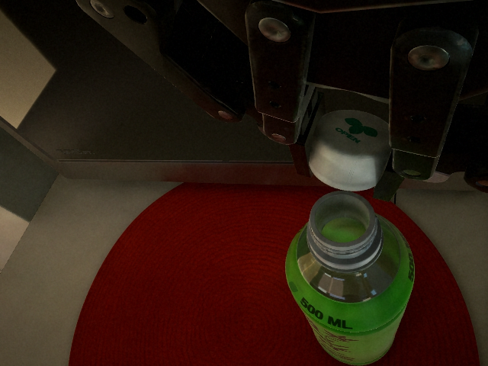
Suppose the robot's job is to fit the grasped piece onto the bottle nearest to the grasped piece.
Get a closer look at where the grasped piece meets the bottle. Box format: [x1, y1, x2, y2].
[220, 20, 460, 260]
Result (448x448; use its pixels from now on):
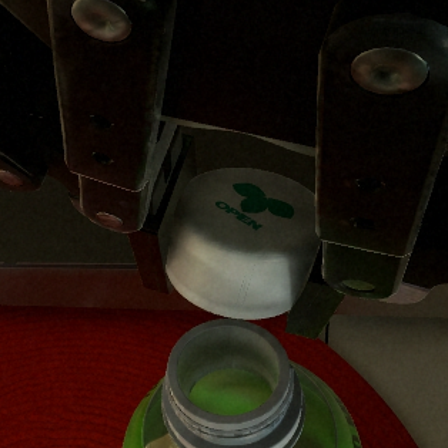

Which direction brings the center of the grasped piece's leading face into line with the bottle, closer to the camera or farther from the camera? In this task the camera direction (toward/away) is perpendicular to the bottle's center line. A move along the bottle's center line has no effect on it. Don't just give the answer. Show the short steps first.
Leading end at (234, 272), bottle at (226, 368)
Gap along the axis ≈ 9.8 mm
Pushed straight on, it lands at (236, 296)
Its miss has a component of 70.9 px farther from the camera
Scale that way ≈ 3.99 px/mm
Offset = 70.9 / 3.99 = 17.8 mm
So: Closer

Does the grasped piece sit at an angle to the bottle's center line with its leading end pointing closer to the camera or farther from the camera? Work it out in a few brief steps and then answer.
Leading end at (234, 272)
10 mm back along its center line: (244, 235)
If it were straight, that would be at (233, 244)
The difference has a component of 9.5 px farther from the camera
At about 3.98 px/mm, that's 9.5 / 3.98 = 2.4 mm
Its tail end leans asin(2.4 / 10) = 14° that way, so its leading end points closer to the camera
So: Closer

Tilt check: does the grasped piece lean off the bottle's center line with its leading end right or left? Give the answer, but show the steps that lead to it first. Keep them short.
Leading end at (234, 272)
10 mm back along its center line: (244, 235)
If it were straight, that would be at (233, 244)
The difference has a component of 12.4 px right
At about 5.18 px/mm, that's 12.4 / 5.18 = 2.4 mm
Its tail end leans asin(2.4 / 10) = 14° that way, so its leading end points left
So: Left

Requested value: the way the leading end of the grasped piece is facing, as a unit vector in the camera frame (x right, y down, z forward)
[0.00, 0.71, 0.70]

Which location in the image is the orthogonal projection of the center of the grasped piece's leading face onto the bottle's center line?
(224, 346)
